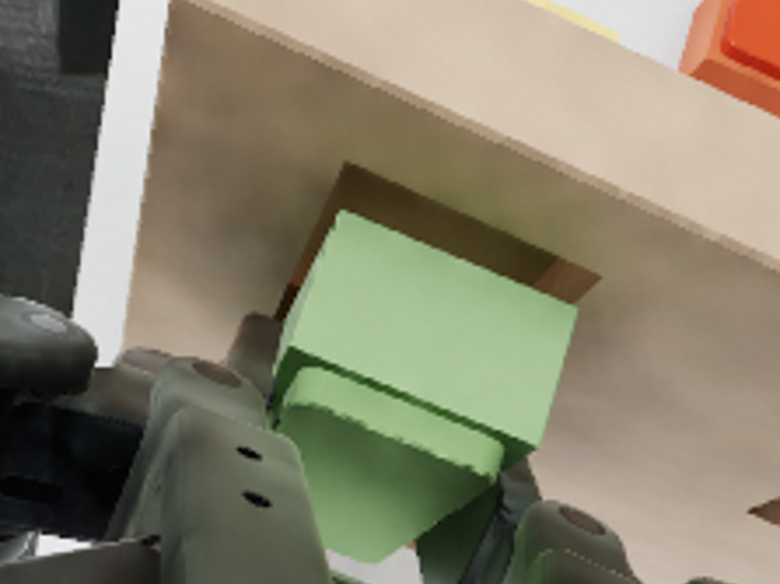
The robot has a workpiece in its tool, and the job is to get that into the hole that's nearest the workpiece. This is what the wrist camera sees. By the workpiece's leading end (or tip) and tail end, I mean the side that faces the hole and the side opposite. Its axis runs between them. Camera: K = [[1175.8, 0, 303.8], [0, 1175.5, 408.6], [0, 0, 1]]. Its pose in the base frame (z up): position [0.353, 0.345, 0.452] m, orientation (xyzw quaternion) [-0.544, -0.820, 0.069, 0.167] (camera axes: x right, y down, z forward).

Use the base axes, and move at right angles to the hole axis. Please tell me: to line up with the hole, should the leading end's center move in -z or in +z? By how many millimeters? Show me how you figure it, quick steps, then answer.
Move right ≈ -0.3 mm, along [0.00, 0.99, 0.13]
Move away from the camera ≈ -6.2 mm, along [0.00, 0.13, -0.99]
z: -0.3 × 0.13 + -6.2 × -0.99 = 6.1 mm
Answer: +z, 6.1 mm
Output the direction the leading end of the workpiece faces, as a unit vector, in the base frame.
[-1.00, -0.03, -0.01]
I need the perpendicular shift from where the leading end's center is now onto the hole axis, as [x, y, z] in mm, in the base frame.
[0.0, -1.1, 6.2]
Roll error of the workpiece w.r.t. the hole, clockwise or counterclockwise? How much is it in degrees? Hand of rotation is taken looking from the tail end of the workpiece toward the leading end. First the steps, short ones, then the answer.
Across its leading end, its midline runs from [290, 308] to [489, 390]
Matched to the hole, that would run from [290, 309] to [489, 390]
So it's rolled about 0°
Answer: 0°
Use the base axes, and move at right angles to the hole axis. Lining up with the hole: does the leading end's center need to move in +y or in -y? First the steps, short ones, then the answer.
Move right ≈ -0.3 mm, along [0.00, 0.99, 0.13]
Move away from the camera ≈ -6.2 mm, along [0.00, 0.13, -0.99]
y: -0.3 × 0.99 + -6.2 × 0.13 = -1.1 mm
Answer: -y
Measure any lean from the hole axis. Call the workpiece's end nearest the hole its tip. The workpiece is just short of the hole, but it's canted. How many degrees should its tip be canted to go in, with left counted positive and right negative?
-2°
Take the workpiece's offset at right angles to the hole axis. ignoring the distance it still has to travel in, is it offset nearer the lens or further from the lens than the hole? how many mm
further from the lens, 6.2 mm
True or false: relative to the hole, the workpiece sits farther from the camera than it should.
True
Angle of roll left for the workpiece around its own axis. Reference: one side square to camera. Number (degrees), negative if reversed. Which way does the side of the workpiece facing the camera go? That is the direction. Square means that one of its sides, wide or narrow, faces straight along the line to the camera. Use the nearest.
-8
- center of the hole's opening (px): [399, 321]
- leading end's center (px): [390, 349]
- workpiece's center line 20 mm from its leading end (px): [348, 472]
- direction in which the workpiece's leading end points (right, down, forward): [0.32, -0.88, 0.35]
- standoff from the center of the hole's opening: 1.7 mm
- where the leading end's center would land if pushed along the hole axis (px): [394, 339]
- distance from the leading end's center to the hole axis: 6.3 mm
